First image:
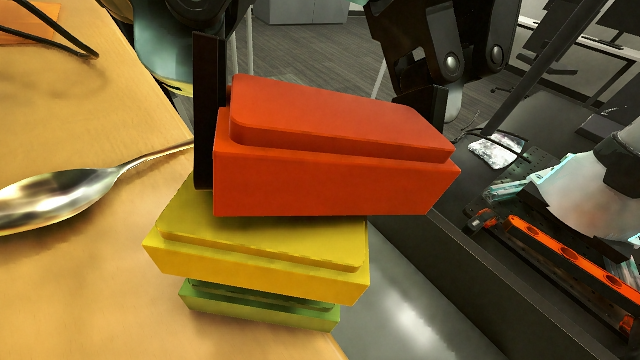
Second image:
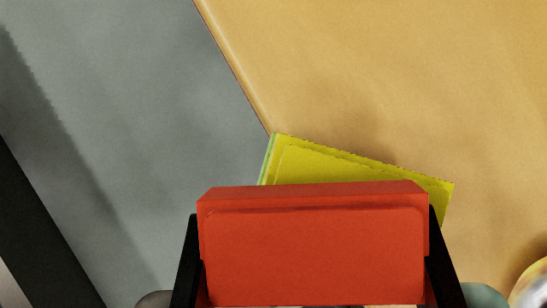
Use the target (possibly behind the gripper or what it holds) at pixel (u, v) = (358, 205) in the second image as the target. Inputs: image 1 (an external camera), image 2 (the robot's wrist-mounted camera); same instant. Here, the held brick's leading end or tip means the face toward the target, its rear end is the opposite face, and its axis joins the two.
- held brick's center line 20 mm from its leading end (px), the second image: (312, 253)
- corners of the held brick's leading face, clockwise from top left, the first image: (220, 141), (384, 156), (425, 215), (213, 217)
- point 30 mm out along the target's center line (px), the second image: (386, 224)
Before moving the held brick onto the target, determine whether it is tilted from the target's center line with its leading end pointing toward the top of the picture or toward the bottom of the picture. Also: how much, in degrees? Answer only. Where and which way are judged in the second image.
up, 4°
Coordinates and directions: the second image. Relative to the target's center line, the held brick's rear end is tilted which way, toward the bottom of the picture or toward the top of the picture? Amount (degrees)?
down, 4°
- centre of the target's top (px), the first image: (272, 209)
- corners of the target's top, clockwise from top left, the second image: (285, 141), (453, 190), (429, 266), (263, 219)
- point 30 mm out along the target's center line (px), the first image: (275, 126)
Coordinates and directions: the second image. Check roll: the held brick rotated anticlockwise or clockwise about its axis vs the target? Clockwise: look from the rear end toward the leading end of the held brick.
anticlockwise
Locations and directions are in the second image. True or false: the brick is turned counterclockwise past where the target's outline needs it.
True
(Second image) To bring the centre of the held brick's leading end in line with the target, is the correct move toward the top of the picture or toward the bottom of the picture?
up
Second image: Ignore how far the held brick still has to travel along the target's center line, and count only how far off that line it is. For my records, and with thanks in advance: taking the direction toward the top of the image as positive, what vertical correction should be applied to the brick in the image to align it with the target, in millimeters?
+7.5 mm
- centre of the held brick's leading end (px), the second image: (311, 231)
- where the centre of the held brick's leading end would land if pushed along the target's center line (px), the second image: (309, 227)
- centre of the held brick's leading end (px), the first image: (323, 178)
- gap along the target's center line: 5.7 mm
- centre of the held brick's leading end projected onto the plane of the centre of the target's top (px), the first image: (320, 189)
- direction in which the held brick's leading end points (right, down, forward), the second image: [0.08, -0.13, 0.99]
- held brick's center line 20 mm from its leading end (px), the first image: (344, 124)
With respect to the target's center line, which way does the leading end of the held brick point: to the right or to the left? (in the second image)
right
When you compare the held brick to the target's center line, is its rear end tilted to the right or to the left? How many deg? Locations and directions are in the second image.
left, 7°
